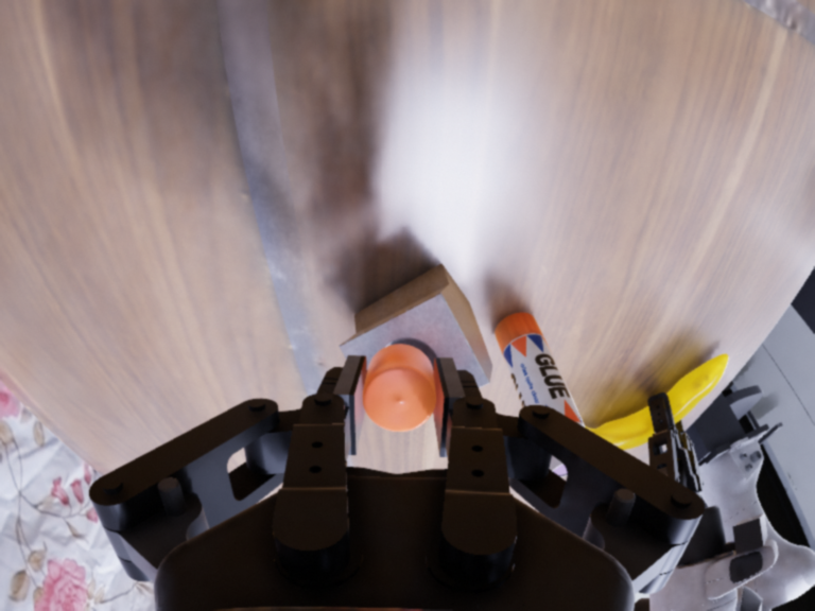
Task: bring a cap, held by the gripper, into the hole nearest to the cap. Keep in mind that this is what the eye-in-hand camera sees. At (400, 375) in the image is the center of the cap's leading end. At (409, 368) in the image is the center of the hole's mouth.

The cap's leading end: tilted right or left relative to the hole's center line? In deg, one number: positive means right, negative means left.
-15

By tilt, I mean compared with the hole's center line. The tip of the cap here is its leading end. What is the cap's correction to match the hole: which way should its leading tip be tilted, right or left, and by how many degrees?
Right, 15 degrees

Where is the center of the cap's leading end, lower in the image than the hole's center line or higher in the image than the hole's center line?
higher
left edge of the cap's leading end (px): (367, 375)
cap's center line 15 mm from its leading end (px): (399, 390)
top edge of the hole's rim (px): (409, 337)
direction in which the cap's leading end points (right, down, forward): [0.00, -0.20, 0.98]
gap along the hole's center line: 14.5 mm
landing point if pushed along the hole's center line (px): (409, 363)
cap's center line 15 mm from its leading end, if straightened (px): (389, 389)
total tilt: 15°
